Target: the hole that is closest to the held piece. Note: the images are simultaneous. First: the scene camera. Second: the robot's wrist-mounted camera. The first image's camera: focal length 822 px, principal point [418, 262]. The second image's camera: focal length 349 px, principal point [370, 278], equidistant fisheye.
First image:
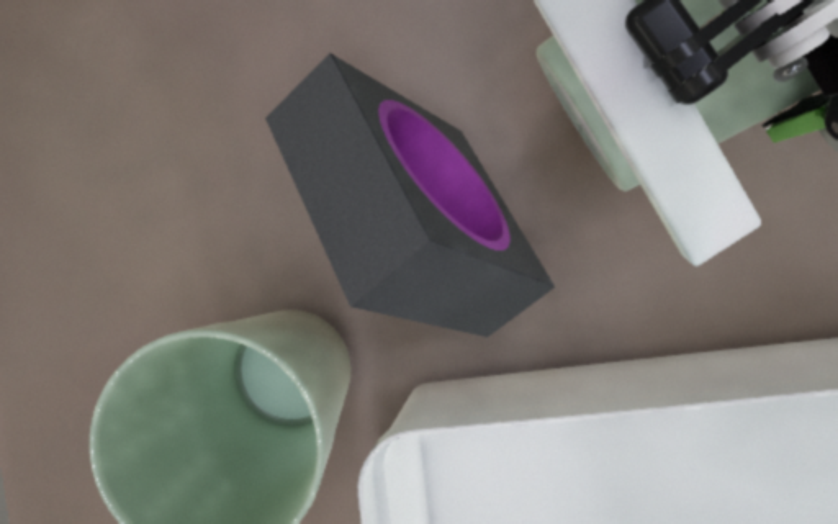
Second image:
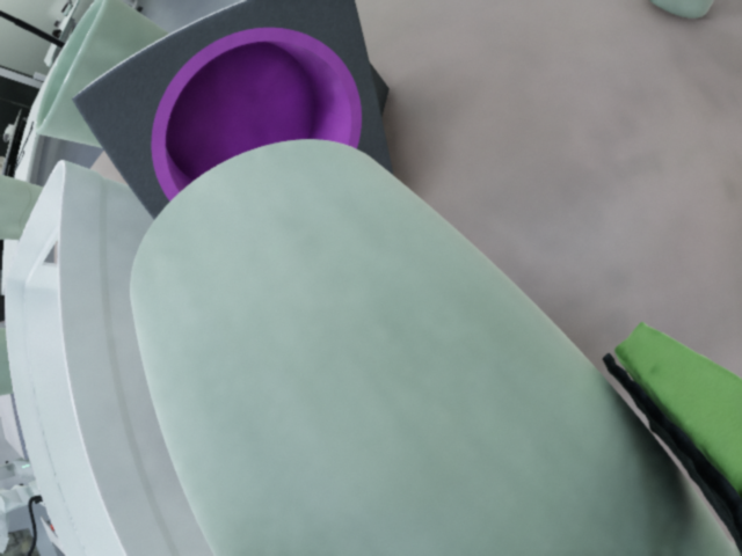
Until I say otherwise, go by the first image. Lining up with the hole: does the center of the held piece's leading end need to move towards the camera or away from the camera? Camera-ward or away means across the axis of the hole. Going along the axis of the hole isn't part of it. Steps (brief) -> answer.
The first image: leading end at [577, 122], hole at [446, 173]
The second image: leading end at [269, 261], hole at [264, 139]
Let g be the gap along the axis, d the offset away from the first image's camera, and s the offset downward in the first image
s ≈ 18.4 mm
In the first image it looks 52.2 mm out along the axis: 0.96 g + 0.28 d - 0.01 s = 52.2
In the second image it looks 19.8 mm out along the axis: 0.42 g + 0.89 d + 0.19 s = 19.8
Solving: g = 57.1 mm, d = -8.6 mm
Answer: away

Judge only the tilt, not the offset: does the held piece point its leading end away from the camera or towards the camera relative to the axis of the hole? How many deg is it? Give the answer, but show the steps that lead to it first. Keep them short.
If it were straight, the held piece would be seen about 83° from end-on
It's seen about 94° from end-on
Its back end leans 94 - 83 = 11° away from the camera, so its leading end points towards the camera
Answer: towards, 11 degrees

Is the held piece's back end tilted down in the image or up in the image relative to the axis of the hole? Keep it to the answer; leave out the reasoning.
down
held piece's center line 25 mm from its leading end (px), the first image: [633, 87]
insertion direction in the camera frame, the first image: [-0.72, 0.59, 0.37]
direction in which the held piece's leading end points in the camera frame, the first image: [-0.84, 0.52, 0.17]
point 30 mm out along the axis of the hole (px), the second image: [295, 168]
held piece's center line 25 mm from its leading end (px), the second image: [323, 348]
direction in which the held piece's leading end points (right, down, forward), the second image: [-0.56, -0.73, 0.40]
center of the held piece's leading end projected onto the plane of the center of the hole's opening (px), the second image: [219, 172]
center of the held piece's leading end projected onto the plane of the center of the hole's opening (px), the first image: [470, 210]

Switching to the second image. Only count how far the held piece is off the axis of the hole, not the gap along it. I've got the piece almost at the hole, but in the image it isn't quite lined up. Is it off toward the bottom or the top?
bottom
